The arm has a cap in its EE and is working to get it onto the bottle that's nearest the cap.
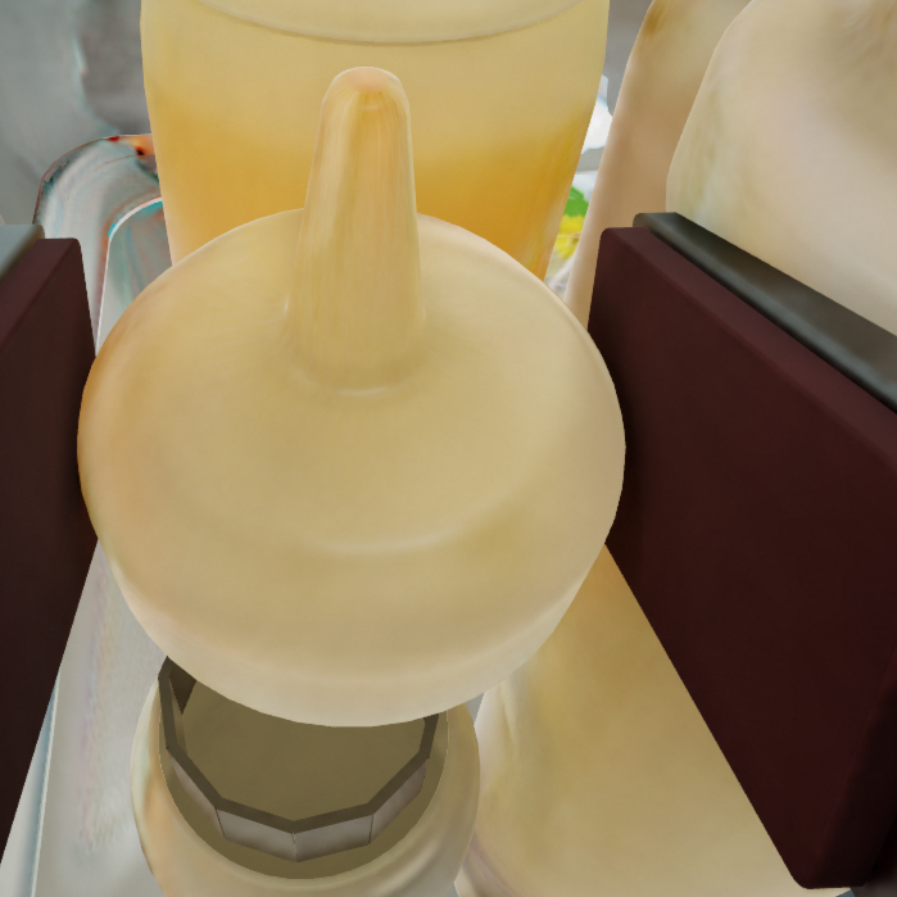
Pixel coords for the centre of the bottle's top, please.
(300, 680)

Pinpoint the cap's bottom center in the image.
(345, 490)

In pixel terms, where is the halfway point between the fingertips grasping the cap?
(341, 364)

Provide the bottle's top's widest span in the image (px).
285 px

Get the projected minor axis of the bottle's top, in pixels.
269 px

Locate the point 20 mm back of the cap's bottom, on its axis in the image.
(353, 346)

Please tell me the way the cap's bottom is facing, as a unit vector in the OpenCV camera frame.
[0.00, 0.57, 0.82]

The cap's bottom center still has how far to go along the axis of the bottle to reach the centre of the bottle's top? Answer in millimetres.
43.1 mm

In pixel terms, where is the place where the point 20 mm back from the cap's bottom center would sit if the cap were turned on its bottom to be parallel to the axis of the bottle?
(349, 329)

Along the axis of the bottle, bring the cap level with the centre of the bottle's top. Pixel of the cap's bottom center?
(341, 686)

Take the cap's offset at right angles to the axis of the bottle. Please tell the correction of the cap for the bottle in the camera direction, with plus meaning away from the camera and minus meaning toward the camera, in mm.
+0.9 mm

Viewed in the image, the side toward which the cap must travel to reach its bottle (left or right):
Left

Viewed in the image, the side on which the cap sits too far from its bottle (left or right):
Right

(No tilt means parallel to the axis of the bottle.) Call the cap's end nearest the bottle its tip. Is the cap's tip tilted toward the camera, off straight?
No.

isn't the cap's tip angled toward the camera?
no
